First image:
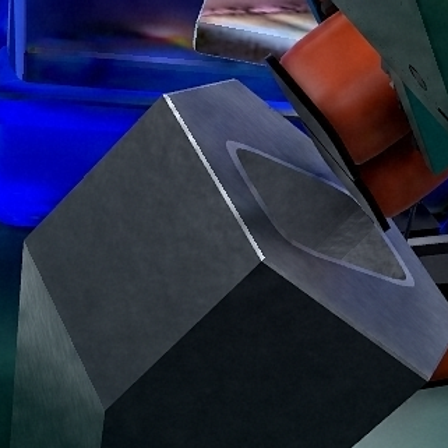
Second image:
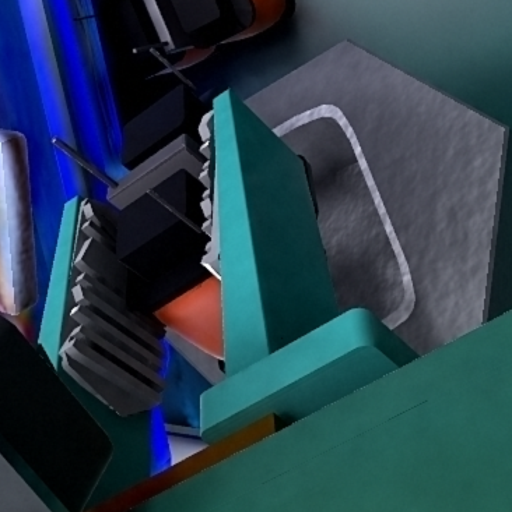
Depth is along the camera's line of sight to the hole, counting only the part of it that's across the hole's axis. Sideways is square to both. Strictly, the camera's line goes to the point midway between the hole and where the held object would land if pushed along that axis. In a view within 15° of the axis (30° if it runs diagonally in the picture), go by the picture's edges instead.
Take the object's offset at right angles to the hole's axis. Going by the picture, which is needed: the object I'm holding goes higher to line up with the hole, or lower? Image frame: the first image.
lower

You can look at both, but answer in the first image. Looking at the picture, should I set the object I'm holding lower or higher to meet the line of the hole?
lower

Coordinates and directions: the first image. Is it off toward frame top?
Yes

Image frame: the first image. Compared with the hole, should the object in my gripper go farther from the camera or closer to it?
It should go farther from the camera.

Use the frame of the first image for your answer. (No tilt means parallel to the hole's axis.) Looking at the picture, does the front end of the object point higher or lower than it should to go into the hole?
higher

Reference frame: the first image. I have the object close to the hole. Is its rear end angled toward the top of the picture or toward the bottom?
Bottom

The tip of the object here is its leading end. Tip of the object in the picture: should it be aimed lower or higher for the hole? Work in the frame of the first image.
lower

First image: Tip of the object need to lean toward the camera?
No

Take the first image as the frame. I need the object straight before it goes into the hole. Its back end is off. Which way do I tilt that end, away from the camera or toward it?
Toward the camera.

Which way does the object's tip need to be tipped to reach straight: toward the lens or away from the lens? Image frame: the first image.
Away from the lens, by 20°.
